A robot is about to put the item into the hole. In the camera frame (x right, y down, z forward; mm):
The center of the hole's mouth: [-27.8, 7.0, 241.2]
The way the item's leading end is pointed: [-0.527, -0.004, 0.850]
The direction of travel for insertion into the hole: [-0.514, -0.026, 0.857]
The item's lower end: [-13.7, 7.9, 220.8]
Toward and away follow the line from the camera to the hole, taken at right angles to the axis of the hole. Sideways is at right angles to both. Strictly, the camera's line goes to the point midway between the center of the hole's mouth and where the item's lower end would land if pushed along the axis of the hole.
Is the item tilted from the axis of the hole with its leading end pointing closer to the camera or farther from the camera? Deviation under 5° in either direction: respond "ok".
ok
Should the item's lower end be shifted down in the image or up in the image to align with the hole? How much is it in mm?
0.0 mm
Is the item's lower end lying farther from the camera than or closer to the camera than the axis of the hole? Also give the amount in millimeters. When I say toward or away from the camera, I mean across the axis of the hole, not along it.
1.6 mm farther
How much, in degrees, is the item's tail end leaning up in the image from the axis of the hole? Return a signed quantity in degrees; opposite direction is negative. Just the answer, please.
1
